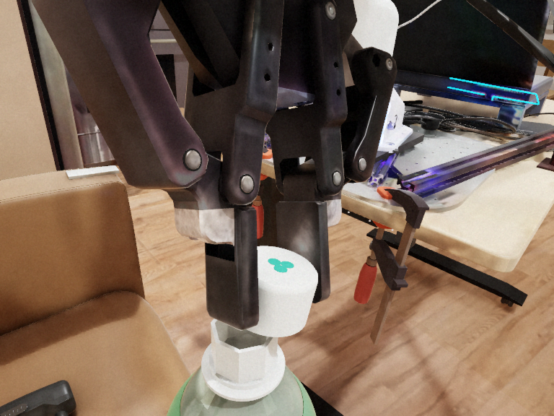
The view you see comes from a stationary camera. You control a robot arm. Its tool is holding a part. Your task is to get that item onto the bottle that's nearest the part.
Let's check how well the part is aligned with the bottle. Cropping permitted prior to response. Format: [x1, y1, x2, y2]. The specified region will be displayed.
[160, 206, 370, 416]
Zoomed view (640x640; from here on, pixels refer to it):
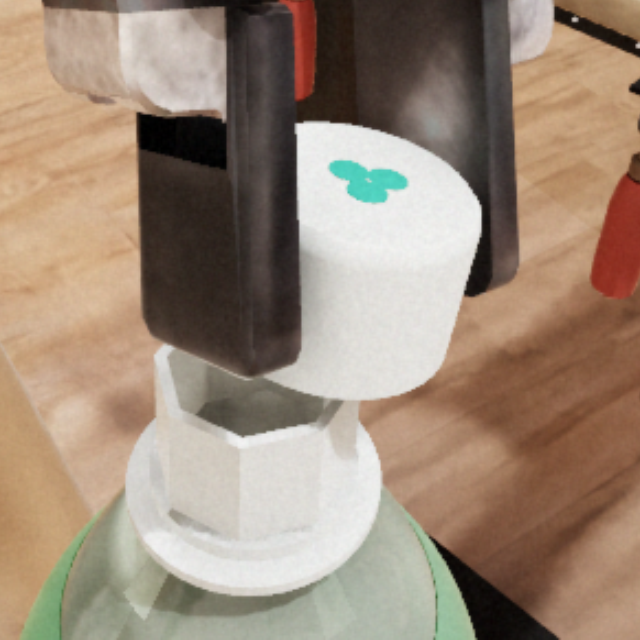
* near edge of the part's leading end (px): (330, 398)
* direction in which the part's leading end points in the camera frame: [-0.21, 0.92, 0.34]
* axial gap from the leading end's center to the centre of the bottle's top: 3.8 mm
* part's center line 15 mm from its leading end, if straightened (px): (331, 216)
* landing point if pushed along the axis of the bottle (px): (325, 339)
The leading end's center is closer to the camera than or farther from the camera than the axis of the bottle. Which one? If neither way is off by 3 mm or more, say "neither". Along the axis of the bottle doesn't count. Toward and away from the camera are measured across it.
farther
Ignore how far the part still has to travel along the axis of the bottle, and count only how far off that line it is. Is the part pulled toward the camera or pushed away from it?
pushed
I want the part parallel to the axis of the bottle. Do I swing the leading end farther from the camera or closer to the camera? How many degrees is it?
farther, 8°
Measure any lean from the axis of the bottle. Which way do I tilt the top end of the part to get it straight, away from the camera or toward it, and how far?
Toward the camera, 8 degrees
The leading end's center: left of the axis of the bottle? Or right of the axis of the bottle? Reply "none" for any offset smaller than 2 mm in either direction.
right
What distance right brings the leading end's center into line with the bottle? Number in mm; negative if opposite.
-7.9
